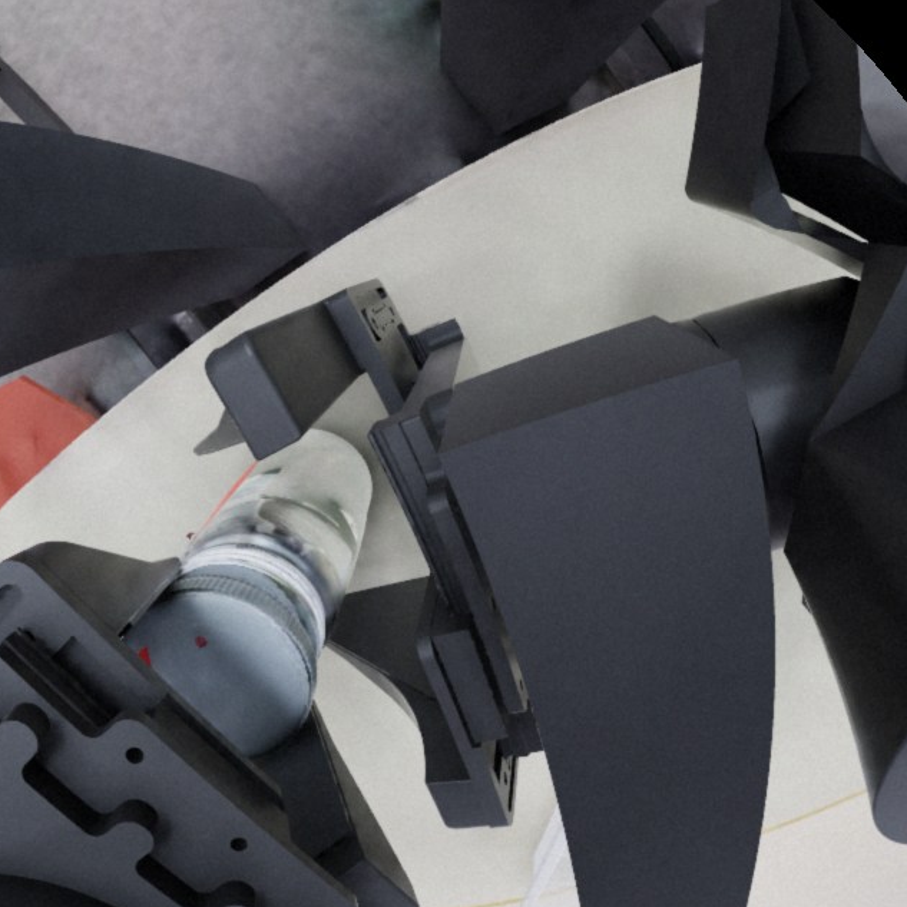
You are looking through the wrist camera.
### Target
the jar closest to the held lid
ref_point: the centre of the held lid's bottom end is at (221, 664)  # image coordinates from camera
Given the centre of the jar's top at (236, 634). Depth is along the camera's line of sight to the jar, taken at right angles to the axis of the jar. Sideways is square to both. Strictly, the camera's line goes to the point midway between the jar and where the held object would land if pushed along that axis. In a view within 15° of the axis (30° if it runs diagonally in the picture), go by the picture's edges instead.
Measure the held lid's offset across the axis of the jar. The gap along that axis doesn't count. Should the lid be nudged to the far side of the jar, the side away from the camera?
No
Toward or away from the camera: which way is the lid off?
Away from the camera
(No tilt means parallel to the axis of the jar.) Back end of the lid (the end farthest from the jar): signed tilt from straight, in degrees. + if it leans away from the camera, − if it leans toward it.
-10°
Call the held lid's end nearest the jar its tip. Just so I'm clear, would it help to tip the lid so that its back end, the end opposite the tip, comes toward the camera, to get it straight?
No
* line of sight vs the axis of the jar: 40 deg
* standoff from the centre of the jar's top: 6.7 mm
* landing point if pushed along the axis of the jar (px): (228, 649)
